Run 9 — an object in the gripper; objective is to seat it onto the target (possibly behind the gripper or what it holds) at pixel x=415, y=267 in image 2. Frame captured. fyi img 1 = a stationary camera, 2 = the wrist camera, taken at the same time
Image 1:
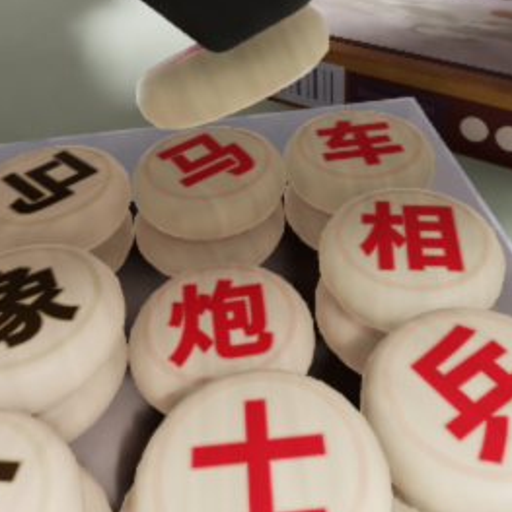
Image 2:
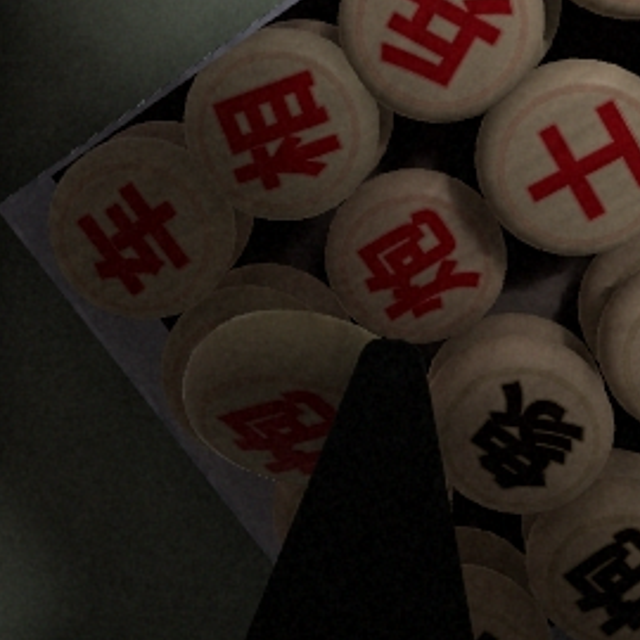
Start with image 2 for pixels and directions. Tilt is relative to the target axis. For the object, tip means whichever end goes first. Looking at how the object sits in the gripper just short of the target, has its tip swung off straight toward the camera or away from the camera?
Its tip has swung 27.9° toward the camera.
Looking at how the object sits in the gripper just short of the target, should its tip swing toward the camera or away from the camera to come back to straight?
Its tip should swing 27.9° away from the camera.
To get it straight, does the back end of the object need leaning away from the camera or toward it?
Toward the camera
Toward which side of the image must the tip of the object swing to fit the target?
Left
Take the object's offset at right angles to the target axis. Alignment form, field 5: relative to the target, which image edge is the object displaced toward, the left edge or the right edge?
Left edge
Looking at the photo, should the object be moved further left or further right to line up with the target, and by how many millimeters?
Further right, 12.1 mm
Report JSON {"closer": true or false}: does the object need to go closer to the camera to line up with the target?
{"closer": true}
